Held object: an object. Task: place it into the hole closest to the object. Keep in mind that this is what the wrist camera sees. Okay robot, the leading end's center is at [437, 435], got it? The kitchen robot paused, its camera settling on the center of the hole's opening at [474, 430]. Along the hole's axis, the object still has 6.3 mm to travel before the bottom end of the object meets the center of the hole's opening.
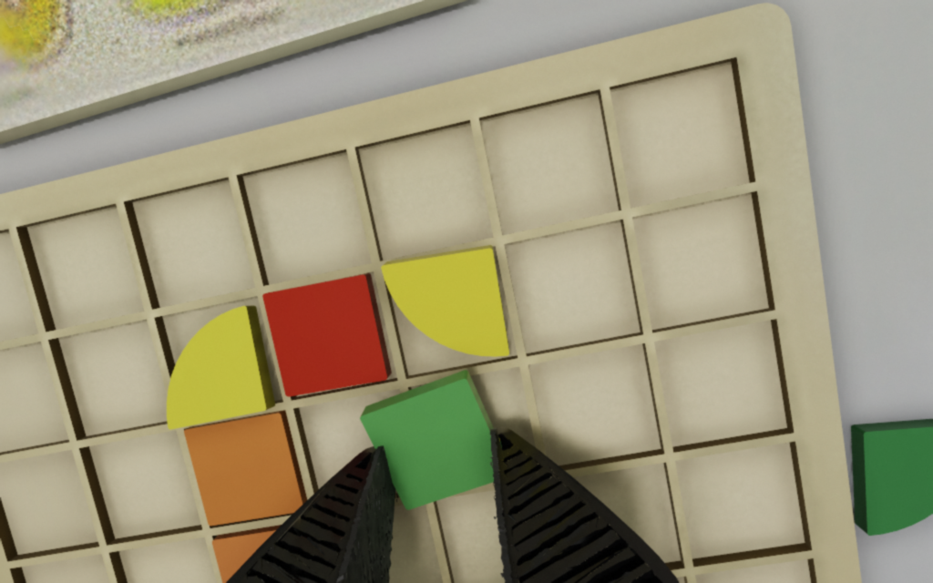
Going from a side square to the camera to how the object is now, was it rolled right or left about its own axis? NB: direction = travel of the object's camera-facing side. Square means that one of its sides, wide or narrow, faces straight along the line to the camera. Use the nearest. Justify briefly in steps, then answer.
Across its leading end, its midline runs from [387, 453] to [489, 417]
Square to the camera, that would run from [382, 424] to [491, 447]
So it's rolled about 34° left
=> left
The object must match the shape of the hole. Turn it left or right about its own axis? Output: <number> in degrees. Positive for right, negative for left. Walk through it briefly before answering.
Across its leading end, its midline runs from [387, 453] to [489, 417]
Matched to the hole, that would run from [384, 444] to [492, 426]
So it's rolled about 10° left
=> 10
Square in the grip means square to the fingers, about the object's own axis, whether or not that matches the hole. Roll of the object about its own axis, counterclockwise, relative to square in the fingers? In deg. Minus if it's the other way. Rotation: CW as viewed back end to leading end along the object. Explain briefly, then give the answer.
Across its leading end, its midline runs from [387, 453] to [489, 417]
Square in the fingers, that would run from [383, 443] to [492, 428]
So it's rolled about 12° counterclockwise
=> 12
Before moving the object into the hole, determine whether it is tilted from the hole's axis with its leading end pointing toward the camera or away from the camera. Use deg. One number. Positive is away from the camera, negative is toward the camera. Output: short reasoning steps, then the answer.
Leading end at [437, 435]
10 mm back along its center line: [432, 459]
If it were straight, that would be at [431, 453]
The difference has a component of 6.1 px away from the camera
At about 4.34 px/mm, that's 6.1 / 4.34 = 1.4 mm
Its back end leans asin(1.4 / 10) = 8° that way, so its leading end points toward the camera
=> -8
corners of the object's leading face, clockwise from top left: [363, 406], [467, 369], [509, 464], [409, 497]
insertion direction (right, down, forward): [0.08, -0.11, 0.99]
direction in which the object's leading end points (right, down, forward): [0.06, -0.26, 0.96]
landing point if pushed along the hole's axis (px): [440, 426]
